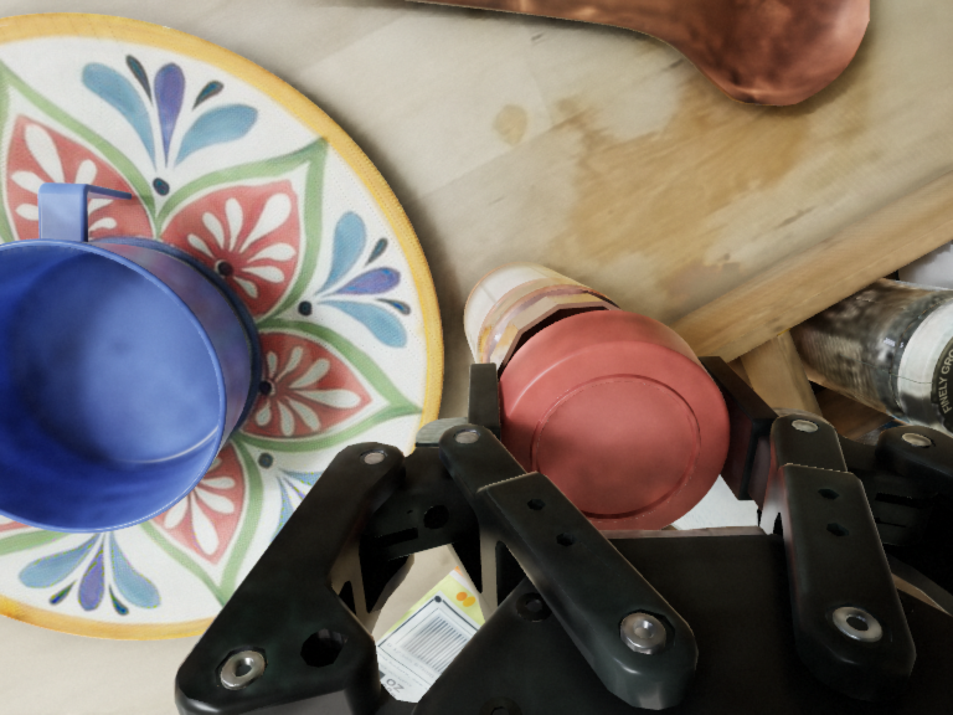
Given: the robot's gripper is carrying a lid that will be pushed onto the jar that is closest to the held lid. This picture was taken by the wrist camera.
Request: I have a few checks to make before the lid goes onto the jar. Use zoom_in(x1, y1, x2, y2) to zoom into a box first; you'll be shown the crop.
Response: zoom_in(330, 100, 720, 490)
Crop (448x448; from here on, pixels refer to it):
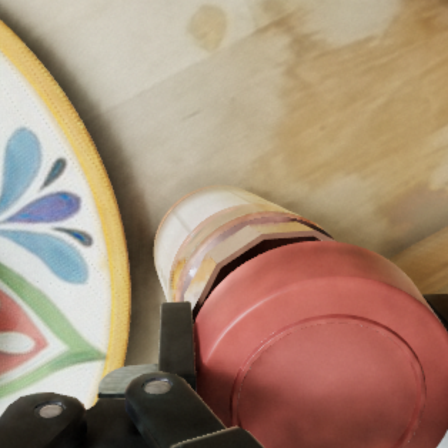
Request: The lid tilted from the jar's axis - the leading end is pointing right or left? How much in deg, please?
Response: Right, 6°
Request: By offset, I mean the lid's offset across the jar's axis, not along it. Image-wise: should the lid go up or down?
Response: Up
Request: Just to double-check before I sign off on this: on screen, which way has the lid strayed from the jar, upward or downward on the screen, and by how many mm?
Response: Downward, 3.1 mm
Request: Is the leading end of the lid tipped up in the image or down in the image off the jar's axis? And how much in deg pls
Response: Up, 10°
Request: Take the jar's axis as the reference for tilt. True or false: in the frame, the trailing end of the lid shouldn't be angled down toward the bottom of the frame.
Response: True
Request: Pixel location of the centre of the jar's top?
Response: (290, 328)
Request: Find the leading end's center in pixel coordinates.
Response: (309, 356)
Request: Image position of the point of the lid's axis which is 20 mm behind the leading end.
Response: (328, 403)
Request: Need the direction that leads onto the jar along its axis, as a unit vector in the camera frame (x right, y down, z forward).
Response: [-0.10, -0.23, 0.97]
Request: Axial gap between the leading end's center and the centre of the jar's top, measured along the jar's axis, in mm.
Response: 12.5 mm
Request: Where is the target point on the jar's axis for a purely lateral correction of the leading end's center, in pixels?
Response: (305, 344)
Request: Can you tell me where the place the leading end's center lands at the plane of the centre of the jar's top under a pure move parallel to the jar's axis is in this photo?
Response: (294, 340)
